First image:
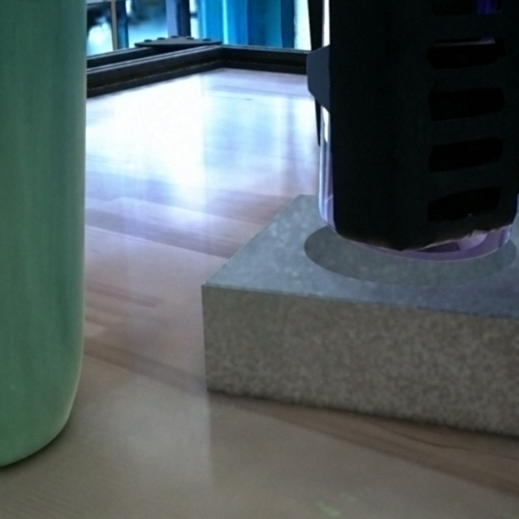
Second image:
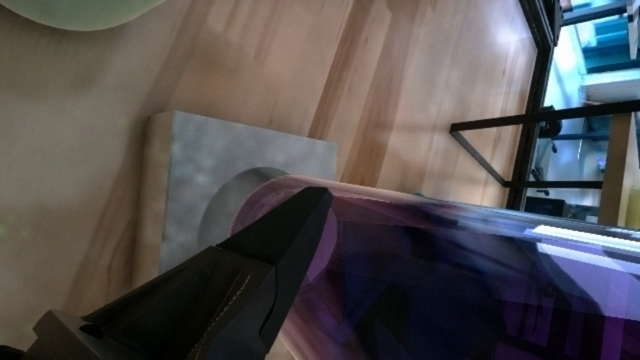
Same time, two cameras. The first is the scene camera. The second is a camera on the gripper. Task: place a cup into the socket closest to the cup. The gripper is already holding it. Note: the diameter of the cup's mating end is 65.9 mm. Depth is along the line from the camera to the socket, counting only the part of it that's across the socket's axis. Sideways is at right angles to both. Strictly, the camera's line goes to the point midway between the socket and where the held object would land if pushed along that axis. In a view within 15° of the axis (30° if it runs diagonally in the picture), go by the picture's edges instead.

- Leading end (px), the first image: (413, 220)
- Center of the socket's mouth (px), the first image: (408, 245)
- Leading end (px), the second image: (284, 234)
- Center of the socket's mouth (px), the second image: (263, 233)
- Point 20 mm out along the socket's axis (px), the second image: (287, 242)
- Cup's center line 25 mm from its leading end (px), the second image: (314, 252)
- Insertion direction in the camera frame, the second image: [-0.68, -0.07, 0.73]
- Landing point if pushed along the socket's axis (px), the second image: (277, 232)
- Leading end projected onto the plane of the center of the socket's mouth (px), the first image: (413, 236)
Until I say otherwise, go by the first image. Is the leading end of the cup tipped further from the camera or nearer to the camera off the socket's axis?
Further
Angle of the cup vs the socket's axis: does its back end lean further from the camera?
No
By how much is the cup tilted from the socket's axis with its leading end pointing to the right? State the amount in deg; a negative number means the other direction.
-6
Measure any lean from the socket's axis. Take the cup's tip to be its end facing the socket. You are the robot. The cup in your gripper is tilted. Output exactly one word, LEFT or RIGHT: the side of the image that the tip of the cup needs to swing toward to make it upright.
RIGHT
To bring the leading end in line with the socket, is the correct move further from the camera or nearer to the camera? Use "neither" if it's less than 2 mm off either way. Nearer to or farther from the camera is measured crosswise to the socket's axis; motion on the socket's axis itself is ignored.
Nearer
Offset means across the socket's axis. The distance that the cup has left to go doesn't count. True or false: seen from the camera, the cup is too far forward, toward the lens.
False
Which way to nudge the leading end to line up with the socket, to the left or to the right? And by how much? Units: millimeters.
Left, 1.4 mm
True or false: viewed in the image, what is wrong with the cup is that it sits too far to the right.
True
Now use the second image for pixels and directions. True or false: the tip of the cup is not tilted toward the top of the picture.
False
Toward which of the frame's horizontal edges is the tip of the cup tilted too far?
Toward the top edge
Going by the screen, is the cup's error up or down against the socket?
The error is up on the screen.
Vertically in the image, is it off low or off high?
High
